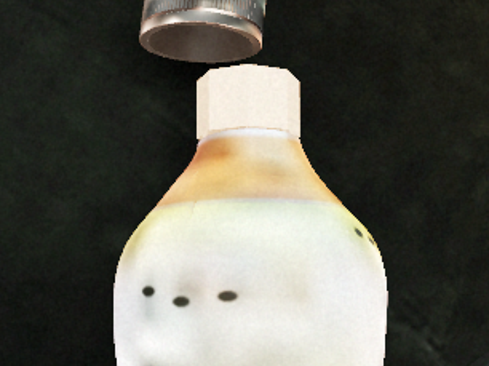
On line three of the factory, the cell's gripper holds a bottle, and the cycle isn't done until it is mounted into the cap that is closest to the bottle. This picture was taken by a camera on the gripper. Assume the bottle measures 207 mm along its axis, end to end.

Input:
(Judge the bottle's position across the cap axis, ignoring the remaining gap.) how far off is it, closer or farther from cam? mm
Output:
closer, 3.1 mm

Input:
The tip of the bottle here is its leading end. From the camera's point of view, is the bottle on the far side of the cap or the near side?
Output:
The near side

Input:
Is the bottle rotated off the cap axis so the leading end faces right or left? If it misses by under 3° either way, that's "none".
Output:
Left

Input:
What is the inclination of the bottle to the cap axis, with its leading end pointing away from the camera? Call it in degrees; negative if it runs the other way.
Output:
1

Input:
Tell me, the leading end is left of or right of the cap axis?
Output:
Right

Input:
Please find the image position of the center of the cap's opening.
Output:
(200, 43)

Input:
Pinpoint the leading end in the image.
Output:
(247, 80)

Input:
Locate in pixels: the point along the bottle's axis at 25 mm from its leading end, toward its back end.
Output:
(248, 174)

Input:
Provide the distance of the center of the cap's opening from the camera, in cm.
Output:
14.9 cm

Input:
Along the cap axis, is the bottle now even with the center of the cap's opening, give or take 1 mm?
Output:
No

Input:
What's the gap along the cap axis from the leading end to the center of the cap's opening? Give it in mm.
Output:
10.4 mm

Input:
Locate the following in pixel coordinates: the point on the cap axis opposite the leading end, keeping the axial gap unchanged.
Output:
(196, 79)

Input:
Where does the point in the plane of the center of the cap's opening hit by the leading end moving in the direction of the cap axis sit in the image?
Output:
(251, 43)
